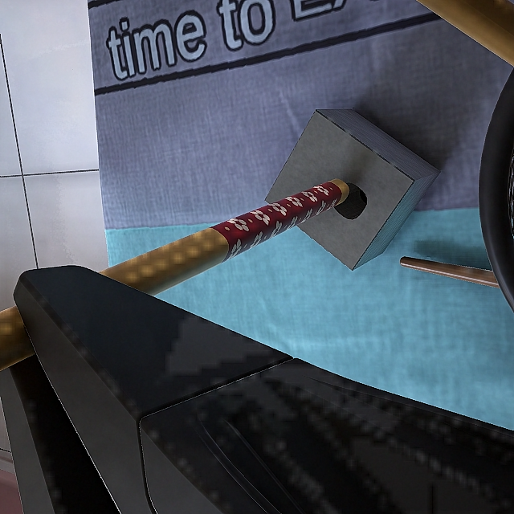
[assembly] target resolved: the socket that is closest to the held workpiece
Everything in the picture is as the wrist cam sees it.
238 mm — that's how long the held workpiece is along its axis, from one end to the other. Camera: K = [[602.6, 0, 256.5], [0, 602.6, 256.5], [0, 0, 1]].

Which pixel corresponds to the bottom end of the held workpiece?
(338, 190)
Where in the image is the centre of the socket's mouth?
(349, 201)
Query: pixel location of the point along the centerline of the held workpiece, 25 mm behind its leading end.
(311, 202)
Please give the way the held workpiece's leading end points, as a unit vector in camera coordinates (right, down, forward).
[0.44, -0.24, 0.86]
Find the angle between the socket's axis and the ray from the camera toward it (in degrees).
24
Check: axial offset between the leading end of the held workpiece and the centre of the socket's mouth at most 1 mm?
no
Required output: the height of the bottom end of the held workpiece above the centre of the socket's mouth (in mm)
3.2
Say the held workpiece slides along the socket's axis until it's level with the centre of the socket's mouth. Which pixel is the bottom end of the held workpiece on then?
(342, 189)
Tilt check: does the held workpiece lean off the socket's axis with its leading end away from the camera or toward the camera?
away
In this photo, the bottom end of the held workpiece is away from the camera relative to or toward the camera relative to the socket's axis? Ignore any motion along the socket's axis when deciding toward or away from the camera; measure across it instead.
away
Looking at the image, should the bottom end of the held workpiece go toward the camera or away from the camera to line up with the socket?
toward
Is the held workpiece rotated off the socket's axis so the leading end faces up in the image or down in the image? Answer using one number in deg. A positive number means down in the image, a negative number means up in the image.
-3
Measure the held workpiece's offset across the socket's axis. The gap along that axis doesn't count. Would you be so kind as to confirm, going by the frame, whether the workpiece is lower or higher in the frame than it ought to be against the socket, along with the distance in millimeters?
Higher, 4.5 mm
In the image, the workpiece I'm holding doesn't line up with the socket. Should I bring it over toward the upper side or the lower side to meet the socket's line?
lower
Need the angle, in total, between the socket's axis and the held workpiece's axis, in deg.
5
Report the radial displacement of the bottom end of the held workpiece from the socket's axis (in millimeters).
4.7
